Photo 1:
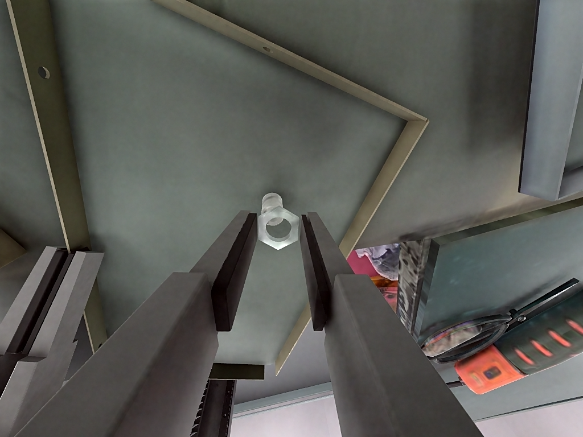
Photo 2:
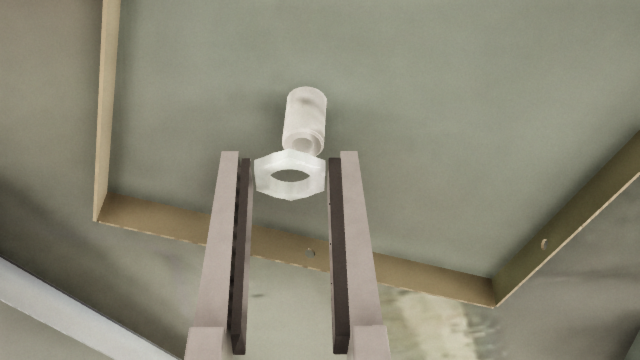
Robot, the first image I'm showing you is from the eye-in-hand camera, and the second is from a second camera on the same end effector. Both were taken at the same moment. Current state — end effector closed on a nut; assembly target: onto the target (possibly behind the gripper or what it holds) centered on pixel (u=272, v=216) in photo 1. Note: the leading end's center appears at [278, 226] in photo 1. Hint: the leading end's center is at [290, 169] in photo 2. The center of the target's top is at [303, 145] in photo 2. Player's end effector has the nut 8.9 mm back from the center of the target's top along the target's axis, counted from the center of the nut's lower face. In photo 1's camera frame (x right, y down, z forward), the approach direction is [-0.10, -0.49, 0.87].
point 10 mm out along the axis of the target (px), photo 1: [272, 227]
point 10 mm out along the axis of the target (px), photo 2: [300, 174]
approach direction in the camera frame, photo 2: [0.04, -0.74, 0.67]
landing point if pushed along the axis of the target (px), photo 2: [292, 144]
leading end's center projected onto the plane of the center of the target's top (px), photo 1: [277, 217]
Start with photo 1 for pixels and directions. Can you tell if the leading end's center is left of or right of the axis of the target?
right
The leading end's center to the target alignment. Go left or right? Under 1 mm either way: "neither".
left
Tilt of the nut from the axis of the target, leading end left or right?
right
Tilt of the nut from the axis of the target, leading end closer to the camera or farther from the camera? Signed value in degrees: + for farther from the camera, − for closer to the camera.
10
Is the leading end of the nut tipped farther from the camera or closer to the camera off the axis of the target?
farther
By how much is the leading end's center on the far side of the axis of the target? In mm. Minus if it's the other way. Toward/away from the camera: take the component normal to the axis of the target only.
0.3
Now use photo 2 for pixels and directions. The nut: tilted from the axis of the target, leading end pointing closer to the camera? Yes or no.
yes
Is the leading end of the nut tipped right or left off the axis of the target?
left
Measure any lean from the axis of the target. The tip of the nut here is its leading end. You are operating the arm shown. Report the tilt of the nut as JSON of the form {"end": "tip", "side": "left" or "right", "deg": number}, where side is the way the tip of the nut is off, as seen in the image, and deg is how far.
{"end": "tip", "side": "left", "deg": 4}
